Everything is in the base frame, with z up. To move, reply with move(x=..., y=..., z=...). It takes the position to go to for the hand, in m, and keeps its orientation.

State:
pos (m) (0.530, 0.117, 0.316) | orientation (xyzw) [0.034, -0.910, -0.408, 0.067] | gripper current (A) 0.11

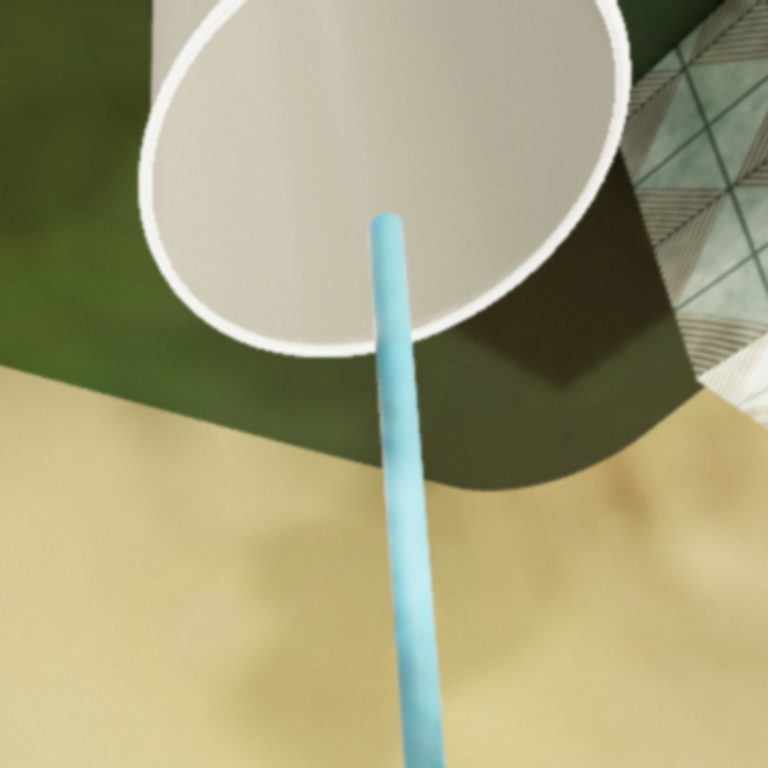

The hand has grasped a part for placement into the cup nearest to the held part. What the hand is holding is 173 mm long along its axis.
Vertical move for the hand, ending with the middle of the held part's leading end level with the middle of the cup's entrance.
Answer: move(x=0.530, y=0.117, z=0.299)
